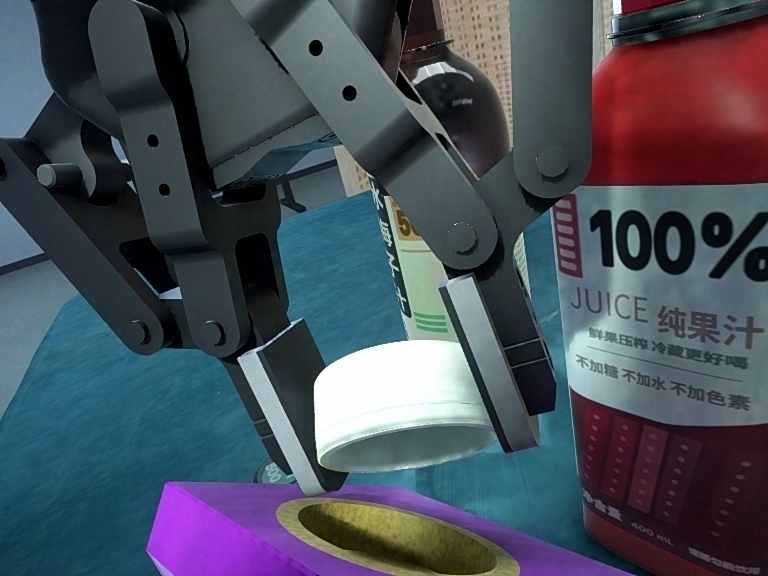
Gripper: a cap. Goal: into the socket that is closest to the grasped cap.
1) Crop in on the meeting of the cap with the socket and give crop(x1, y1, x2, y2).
crop(220, 236, 560, 576)
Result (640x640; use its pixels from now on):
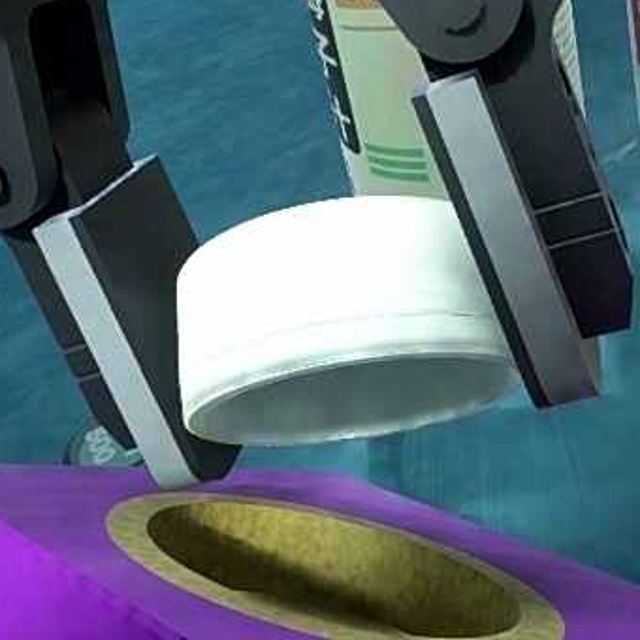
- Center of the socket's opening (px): [331, 559]
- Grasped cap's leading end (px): [361, 405]
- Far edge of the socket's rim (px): [339, 520]
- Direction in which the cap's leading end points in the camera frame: [0.13, 0.85, -0.51]
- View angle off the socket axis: 77°
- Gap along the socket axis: 16.7 mm
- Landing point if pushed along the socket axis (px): [331, 559]
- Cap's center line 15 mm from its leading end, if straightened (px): [385, 275]
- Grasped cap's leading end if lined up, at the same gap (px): [360, 405]

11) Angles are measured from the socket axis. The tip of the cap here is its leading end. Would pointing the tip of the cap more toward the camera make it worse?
Yes

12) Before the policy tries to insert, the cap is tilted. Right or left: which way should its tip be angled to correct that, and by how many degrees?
Left, 20 degrees

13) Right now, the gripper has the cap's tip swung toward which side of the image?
Right
